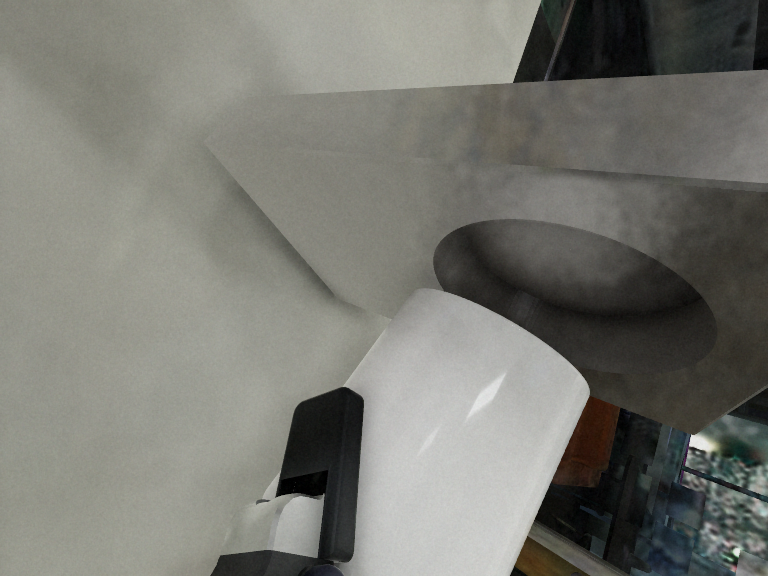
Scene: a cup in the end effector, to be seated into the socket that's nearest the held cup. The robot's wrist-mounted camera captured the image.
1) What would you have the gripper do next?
Swing the cup's tail end 5.8° right and 6.3° closer to the camera, pivoting on its leading end. Shift the cup 10.7 mm right and 25.6 mm closer to the camera. Then guide it straight in.
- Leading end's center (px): (491, 342)
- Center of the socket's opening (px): (546, 308)
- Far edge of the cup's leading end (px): (487, 360)
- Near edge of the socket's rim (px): (590, 231)
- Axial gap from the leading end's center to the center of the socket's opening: 6.6 mm
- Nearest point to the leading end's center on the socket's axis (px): (538, 327)
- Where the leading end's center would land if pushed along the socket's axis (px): (498, 326)
